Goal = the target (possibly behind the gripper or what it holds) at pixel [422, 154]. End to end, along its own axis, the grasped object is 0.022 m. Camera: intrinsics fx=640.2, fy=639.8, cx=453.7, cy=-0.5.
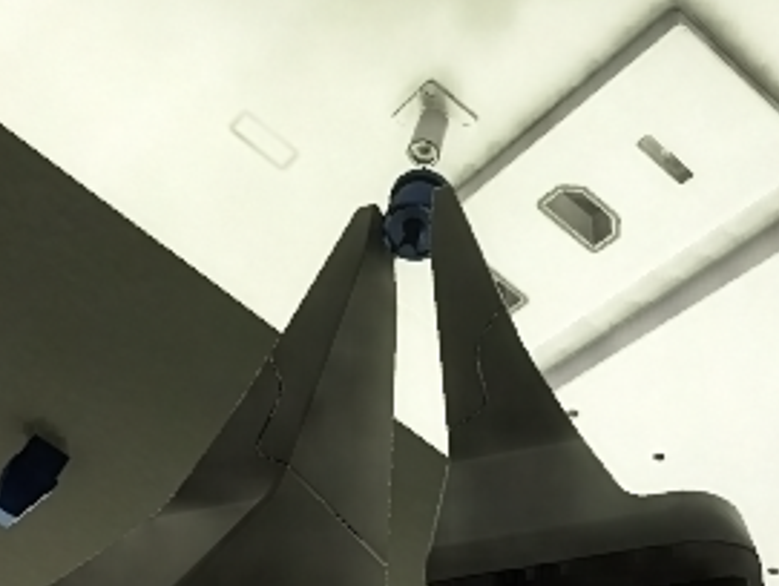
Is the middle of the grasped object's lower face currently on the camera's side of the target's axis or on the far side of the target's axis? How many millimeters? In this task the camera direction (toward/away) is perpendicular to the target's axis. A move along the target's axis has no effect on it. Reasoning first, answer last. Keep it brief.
Leading end at [422, 197], target at [422, 154]
Gap along the axis ≈ 17.1 mm
Pushed straight on, it lands at [436, 152]
Its miss has a component of 5.8 px towards the camera
Scale that way ≈ 3.34 px/mm
Offset = 5.8 / 3.34 = 1.7 mm
=> camera's side, 1.7 mm

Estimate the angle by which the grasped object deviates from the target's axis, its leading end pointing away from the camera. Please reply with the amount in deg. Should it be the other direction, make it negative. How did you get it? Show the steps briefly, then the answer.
Leading end at [422, 197]
20 mm back along its center line: [408, 246]
If it were straight, that would be at [403, 263]
The difference has a component of 16.2 px towards the camera
At about 3.97 px/mm, that's 16.2 / 3.97 = 4.1 mm
Its back end leans asin(4.1 / 20) = 12° that way, so its leading end points away from the camera
=> 12

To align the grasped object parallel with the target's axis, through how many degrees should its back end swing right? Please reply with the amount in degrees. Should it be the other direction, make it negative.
0

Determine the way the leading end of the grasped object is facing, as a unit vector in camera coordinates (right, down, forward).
[0.09, -0.17, 0.98]

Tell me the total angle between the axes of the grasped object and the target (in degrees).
12 deg

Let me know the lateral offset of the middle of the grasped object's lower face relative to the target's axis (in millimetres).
3.4 mm
